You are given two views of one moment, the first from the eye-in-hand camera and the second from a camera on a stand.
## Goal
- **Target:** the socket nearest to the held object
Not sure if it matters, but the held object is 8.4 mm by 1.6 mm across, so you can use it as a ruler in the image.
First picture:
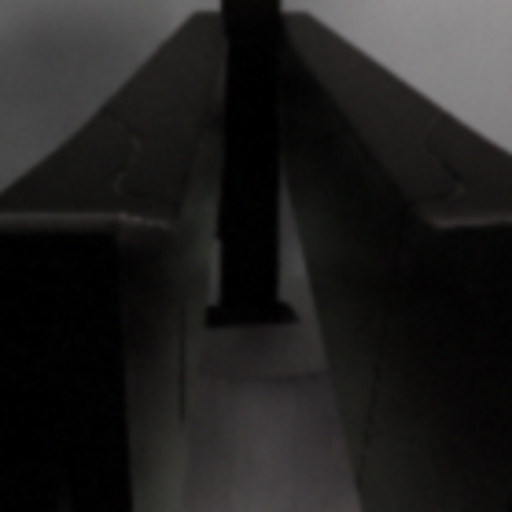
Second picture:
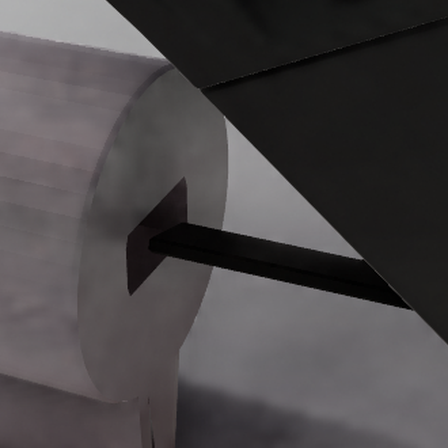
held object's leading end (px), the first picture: [248, 309]
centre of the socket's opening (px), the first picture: [247, 314]
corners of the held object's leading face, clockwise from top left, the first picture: [219, 305], [278, 308], [278, 312], [218, 310]
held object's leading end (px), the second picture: [164, 236]
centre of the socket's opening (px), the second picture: [157, 235]
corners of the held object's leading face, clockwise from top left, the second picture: [148, 237], [181, 220], [179, 235], [146, 252]
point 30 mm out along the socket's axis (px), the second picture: [443, 300]
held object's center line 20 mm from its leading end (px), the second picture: [352, 277]
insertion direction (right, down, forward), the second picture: [-0.86, -0.21, 0.47]
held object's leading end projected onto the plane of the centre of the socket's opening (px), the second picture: [157, 234]
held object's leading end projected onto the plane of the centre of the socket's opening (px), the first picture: [248, 314]
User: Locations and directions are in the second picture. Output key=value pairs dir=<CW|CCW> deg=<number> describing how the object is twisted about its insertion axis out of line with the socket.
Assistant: dir=CW deg=18
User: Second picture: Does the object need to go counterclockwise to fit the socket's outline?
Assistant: Yes
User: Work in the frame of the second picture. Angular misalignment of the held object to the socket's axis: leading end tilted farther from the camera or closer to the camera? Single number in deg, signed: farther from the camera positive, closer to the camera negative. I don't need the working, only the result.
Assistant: -1
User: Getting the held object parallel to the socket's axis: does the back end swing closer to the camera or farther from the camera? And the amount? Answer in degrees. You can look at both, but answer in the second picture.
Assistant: closer, 1 deg
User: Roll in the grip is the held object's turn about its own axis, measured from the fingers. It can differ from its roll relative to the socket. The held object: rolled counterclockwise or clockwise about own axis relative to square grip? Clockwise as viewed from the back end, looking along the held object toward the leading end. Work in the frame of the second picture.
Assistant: clockwise
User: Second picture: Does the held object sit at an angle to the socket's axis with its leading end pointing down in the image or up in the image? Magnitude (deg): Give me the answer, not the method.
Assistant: 0 deg
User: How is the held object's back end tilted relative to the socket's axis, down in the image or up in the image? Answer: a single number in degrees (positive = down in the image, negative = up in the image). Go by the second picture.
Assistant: 0
